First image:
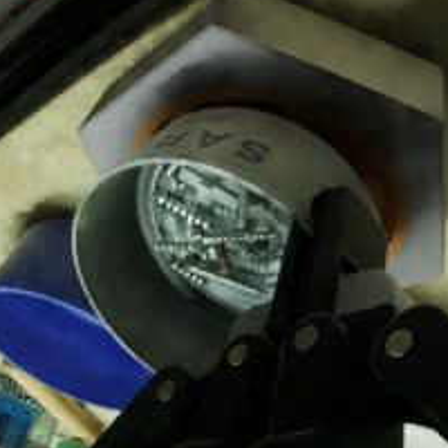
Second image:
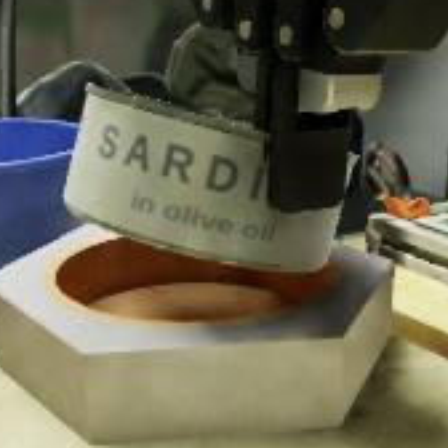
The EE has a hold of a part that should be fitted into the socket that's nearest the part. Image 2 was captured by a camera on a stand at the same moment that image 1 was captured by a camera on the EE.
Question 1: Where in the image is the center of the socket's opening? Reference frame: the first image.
(263, 207)
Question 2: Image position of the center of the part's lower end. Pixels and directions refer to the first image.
(254, 231)
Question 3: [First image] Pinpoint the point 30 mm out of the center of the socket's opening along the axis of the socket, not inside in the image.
(239, 282)
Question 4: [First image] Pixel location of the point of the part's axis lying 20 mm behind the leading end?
(226, 269)
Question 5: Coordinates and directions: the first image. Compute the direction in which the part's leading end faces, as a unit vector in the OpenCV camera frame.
[0.35, -0.44, 0.82]
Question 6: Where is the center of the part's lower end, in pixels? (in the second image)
(194, 233)
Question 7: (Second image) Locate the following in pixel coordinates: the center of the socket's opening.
(191, 268)
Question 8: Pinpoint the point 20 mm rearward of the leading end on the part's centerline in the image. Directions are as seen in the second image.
(210, 167)
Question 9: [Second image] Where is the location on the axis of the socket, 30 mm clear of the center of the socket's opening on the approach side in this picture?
(191, 170)
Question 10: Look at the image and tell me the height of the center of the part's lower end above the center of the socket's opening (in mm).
11
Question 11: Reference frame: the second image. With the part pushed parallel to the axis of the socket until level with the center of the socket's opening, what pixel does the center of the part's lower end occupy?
(194, 268)
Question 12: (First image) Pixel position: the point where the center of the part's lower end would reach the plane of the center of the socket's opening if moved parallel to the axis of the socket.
(262, 205)
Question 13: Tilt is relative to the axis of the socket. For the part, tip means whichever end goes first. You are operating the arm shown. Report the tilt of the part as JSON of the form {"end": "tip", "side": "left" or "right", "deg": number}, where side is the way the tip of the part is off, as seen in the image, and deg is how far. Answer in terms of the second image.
{"end": "tip", "side": "left", "deg": 14}
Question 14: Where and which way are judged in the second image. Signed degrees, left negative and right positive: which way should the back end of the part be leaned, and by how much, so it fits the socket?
-14°
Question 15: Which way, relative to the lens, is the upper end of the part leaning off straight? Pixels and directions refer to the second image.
Away from the lens
